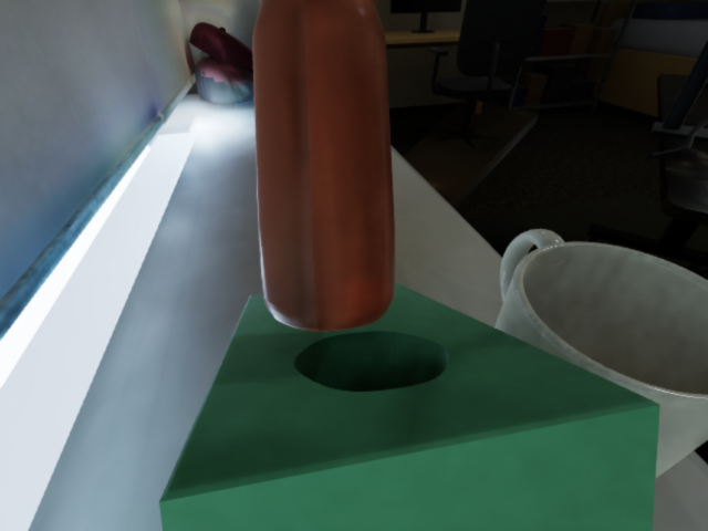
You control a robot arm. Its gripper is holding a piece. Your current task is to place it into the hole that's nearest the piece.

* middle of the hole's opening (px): [371, 354]
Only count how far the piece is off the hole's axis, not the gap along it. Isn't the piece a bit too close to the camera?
No
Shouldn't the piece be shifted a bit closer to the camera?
Yes
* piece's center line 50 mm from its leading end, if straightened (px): [320, 108]
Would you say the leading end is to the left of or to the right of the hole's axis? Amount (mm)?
left, 10 mm
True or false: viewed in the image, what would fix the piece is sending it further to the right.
True
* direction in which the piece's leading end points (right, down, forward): [0.03, 0.98, 0.21]
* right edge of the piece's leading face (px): [390, 308]
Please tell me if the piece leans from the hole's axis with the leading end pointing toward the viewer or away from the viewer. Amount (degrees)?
away, 6 deg
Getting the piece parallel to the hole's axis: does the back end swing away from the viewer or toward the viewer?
away
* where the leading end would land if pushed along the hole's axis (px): [333, 350]
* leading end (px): [331, 310]
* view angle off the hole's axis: 69 deg
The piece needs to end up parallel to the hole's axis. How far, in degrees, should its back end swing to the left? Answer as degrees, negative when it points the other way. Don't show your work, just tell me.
+1
